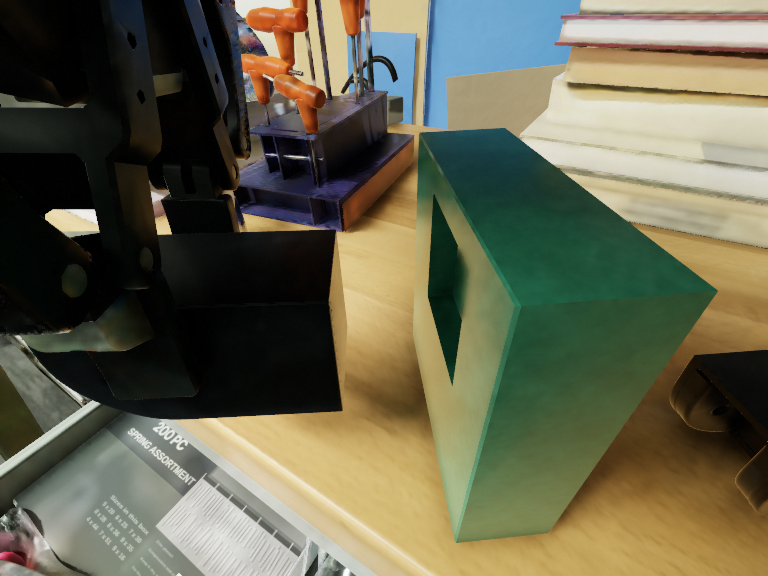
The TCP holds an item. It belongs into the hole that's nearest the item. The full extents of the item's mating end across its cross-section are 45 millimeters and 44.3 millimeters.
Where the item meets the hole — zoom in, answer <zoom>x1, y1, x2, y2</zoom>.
<zoom>180, 70, 610, 500</zoom>
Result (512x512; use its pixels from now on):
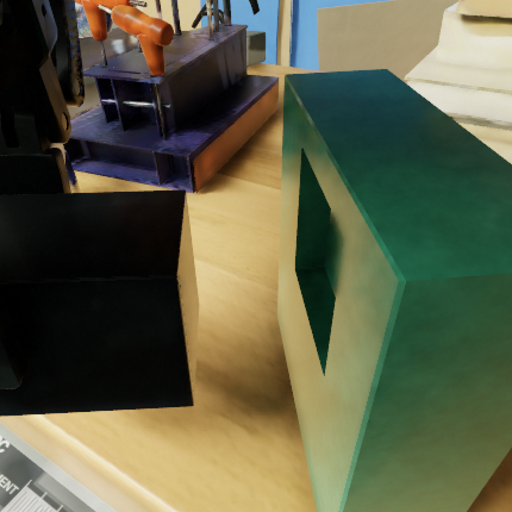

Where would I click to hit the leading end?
(191, 293)

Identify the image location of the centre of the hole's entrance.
(312, 258)

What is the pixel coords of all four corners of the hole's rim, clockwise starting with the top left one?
(301, 146), (344, 237), (324, 377), (294, 270)

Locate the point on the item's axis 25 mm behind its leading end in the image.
(103, 298)

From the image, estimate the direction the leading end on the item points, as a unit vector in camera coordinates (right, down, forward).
[1.00, -0.06, 0.03]

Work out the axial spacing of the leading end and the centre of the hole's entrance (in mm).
34 mm

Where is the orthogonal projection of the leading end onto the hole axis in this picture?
(187, 267)

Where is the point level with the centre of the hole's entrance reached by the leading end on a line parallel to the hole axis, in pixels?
(310, 283)

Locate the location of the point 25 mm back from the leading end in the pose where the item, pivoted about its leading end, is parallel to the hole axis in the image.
(103, 299)

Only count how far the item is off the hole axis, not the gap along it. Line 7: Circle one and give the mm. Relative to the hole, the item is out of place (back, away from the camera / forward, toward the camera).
Back, away from the camera, 6 mm

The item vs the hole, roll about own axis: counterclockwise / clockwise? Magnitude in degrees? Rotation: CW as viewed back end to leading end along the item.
Counterclockwise, 4 deg

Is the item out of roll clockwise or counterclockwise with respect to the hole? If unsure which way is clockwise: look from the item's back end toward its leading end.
Counterclockwise

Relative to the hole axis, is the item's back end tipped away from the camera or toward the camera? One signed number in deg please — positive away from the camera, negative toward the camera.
1

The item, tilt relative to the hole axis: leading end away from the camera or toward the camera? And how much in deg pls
Toward, 1 deg
